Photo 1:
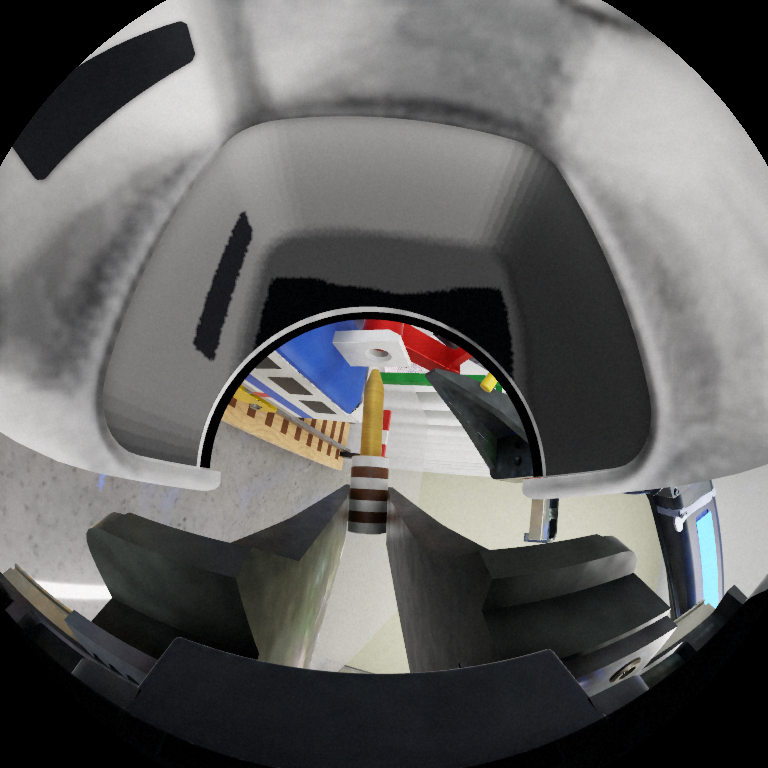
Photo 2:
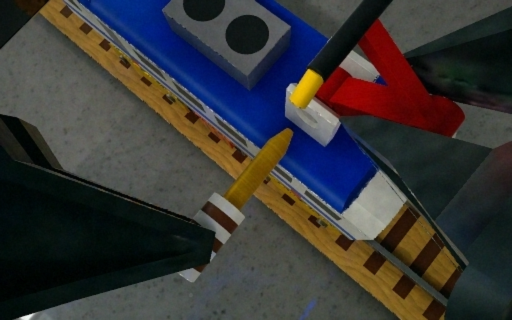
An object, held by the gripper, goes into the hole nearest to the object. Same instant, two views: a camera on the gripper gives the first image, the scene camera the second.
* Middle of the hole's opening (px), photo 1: x=378, y=355
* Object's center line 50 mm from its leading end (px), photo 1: x=368, y=496
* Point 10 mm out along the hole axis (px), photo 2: x=291, y=137
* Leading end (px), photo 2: x=290, y=130
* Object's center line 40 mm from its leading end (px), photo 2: x=222, y=214
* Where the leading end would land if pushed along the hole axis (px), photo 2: x=304, y=114

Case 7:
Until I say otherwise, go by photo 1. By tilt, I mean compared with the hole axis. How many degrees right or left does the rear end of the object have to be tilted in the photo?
8° left.

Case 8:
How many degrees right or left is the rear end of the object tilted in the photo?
8° right.
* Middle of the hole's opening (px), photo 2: x=307, y=118
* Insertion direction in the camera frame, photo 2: [0.65, -0.76, 0.10]
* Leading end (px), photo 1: x=375, y=370

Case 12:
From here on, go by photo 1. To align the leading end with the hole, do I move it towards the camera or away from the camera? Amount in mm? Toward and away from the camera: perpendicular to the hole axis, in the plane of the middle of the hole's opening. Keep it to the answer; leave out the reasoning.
Away, 2.1 mm

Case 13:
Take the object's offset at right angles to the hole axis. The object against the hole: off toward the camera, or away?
toward the camera
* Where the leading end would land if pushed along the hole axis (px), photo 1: x=379, y=352

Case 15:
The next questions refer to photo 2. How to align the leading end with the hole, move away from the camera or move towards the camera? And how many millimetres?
Away, 0.6 mm
